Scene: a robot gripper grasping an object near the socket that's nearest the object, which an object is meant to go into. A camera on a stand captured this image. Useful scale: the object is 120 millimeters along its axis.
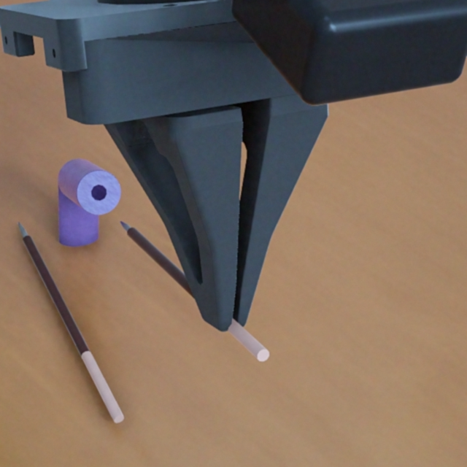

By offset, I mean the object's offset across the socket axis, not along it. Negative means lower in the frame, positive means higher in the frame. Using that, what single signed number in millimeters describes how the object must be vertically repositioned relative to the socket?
+8.7 mm
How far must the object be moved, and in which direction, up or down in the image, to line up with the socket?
8.7 mm up
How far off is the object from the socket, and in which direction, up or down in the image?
8.7 mm down
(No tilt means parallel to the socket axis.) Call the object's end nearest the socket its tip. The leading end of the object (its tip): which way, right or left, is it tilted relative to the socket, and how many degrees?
Left, 8°
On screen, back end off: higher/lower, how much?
Lower, 11°
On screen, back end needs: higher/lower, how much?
Higher, 11°
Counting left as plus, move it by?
4.4 mm
